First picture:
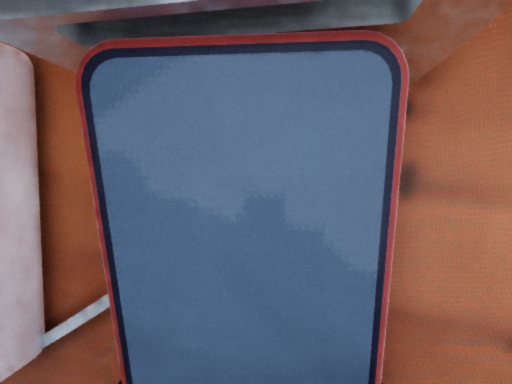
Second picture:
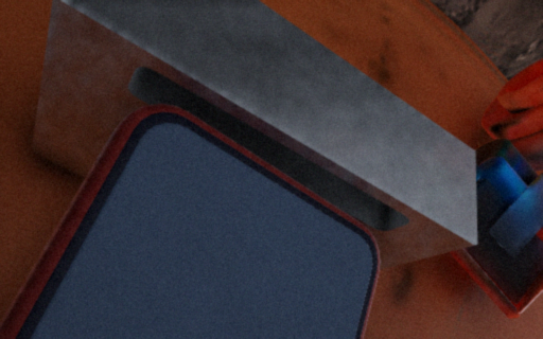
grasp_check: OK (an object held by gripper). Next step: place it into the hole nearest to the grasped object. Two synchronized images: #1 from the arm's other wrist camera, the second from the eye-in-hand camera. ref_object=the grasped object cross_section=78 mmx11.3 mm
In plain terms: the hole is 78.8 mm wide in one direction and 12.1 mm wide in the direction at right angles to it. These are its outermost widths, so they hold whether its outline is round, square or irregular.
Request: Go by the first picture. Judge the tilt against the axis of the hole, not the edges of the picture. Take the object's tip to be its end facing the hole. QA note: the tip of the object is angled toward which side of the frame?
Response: Left
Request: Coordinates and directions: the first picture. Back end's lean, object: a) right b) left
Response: a
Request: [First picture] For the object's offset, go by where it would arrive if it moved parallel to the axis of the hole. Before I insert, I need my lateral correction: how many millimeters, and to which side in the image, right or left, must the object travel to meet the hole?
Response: 2.9 mm, left
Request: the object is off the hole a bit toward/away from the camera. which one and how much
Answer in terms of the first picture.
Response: away, 4.5 mm
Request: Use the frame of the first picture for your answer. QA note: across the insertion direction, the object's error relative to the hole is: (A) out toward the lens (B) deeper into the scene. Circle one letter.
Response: B
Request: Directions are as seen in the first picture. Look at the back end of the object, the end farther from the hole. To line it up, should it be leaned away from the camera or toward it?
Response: Toward it
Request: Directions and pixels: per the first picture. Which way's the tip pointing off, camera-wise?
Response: Toward the camera.
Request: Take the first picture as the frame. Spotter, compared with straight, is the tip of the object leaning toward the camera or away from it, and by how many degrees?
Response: Toward the camera, 9.8°
